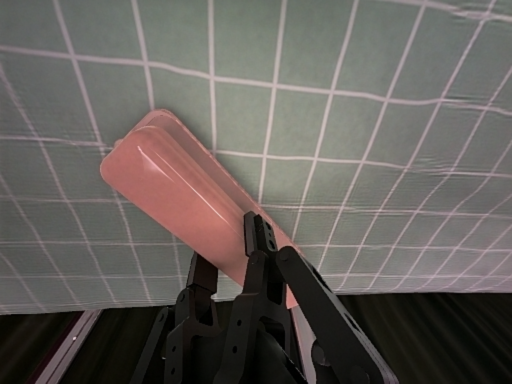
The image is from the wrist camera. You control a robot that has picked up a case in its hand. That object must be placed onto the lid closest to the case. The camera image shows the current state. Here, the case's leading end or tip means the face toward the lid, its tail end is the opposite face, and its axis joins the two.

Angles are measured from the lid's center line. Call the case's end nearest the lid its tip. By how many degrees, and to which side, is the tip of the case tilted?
4° to the right
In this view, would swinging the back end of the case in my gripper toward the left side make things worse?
Yes
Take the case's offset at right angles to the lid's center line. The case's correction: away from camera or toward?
Toward the camera.
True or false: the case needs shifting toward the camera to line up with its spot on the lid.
True
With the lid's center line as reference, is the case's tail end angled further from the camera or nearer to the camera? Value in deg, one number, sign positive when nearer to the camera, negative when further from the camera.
0
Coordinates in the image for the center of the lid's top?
x=232, y=217
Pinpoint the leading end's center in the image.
x=231, y=233
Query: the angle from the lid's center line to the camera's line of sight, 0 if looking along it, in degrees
39 deg
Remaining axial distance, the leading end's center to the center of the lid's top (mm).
13.1 mm
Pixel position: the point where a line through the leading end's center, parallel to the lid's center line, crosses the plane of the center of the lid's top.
x=231, y=222
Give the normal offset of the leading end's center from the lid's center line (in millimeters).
5.5 mm
